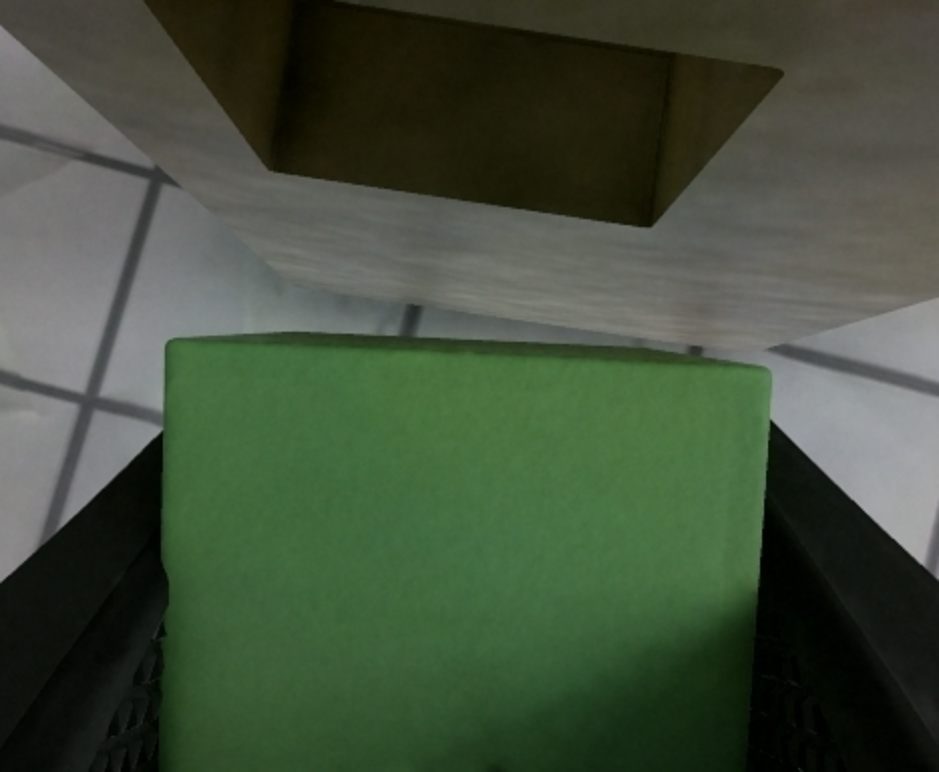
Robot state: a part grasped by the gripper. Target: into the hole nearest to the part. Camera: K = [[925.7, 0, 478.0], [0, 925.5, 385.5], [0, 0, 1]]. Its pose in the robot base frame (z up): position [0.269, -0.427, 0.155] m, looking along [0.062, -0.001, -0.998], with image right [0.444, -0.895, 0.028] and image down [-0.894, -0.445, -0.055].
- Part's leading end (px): [469, 343]
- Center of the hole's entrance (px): [459, 135]
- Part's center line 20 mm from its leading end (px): [456, 611]
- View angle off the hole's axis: 72°
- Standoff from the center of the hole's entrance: 14 mm
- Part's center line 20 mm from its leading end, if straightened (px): [429, 617]
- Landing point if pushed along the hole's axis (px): [496, 157]

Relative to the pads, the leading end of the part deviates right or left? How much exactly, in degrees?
1° right

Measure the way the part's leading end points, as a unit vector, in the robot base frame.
[0.91, 0.40, 0.12]

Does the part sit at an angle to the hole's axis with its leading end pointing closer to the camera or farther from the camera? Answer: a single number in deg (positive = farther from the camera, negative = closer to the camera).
-7

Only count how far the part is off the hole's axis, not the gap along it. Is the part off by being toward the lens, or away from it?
Away from the lens, 4 mm.

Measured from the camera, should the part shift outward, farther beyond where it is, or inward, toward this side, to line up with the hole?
Inward

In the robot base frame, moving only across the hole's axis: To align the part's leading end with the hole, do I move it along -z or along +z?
+z

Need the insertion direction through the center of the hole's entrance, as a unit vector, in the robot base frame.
[0.95, 0.31, 0.00]

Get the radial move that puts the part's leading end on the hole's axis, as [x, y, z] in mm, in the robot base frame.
[-0.9, 2.7, 3.8]

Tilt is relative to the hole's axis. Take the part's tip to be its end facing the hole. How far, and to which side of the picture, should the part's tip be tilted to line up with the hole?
6° to the right

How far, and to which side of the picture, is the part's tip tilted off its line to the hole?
6° to the left
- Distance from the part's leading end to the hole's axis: 5 mm
